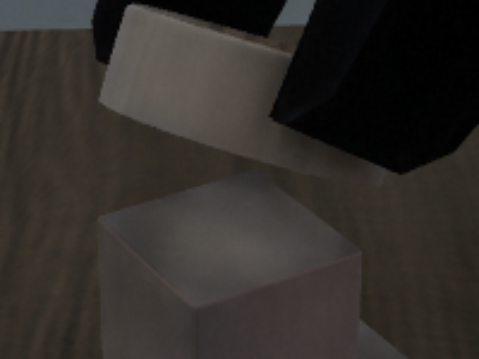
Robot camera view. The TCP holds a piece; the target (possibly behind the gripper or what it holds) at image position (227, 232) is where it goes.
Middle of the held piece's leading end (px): [238, 142]
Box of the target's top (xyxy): [93, 166, 367, 307]
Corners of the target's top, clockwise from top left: [93, 215], [256, 166], [367, 249], [193, 307]
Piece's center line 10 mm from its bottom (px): [259, 74]
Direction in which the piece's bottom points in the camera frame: [-0.28, 0.95, 0.12]
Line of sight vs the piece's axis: 85°
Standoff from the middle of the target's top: 16 mm
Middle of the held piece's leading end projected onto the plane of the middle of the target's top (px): [238, 236]
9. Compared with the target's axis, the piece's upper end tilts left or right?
Right
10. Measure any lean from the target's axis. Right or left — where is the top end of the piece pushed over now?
It is pushed over to the right.
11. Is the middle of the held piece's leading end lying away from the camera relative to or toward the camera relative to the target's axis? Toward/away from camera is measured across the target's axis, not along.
Toward
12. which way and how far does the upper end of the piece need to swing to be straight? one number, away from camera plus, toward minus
-23°
